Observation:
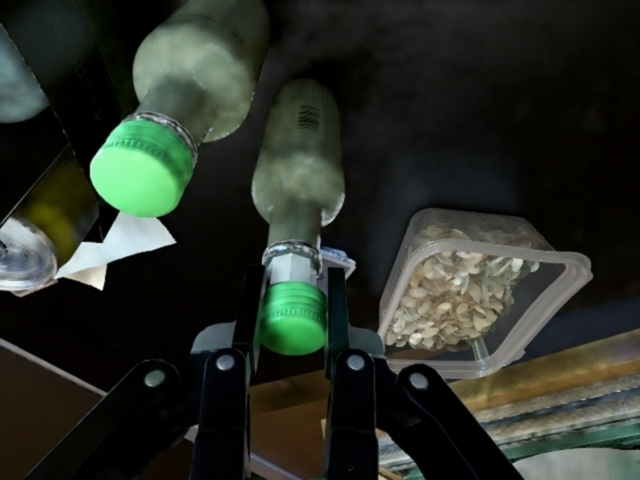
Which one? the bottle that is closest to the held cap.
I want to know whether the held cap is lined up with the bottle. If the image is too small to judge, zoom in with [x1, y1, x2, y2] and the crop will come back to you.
[250, 230, 360, 340]
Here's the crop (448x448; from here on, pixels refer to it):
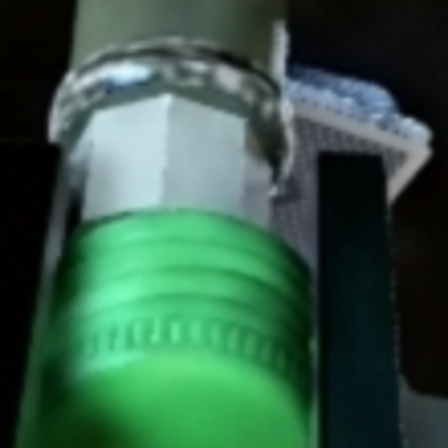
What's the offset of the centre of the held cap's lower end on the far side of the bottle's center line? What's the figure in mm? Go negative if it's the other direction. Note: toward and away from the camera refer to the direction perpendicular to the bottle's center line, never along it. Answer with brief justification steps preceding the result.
Leading end at (184, 286), bottle at (159, 274)
Gap along the axis ≈ 1.1 mm
Pushed straight on, it lands at (185, 276)
Its miss has a component of 0.7 px to the far side
Scale that way ≈ 6.46 px/mm
Offset = 0.7 / 6.46 = 0.1 mm
Final answer: +0.1
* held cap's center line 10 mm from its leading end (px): (180, 374)
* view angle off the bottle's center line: 52°
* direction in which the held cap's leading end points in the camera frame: [-0.01, -0.69, 0.72]
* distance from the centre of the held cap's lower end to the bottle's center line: 2.4 mm
